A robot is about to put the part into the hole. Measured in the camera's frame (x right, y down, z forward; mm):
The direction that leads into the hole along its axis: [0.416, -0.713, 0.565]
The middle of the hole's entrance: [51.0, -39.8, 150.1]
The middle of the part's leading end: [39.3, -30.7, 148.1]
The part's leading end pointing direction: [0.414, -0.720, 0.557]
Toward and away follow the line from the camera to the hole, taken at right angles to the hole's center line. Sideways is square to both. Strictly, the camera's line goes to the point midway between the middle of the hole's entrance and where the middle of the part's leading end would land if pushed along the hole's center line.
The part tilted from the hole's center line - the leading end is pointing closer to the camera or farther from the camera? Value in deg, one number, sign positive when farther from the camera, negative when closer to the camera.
-1
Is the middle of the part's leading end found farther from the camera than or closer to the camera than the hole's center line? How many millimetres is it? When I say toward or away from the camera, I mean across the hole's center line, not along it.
farther, 4.7 mm
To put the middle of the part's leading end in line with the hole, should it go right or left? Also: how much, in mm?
right, 6.8 mm
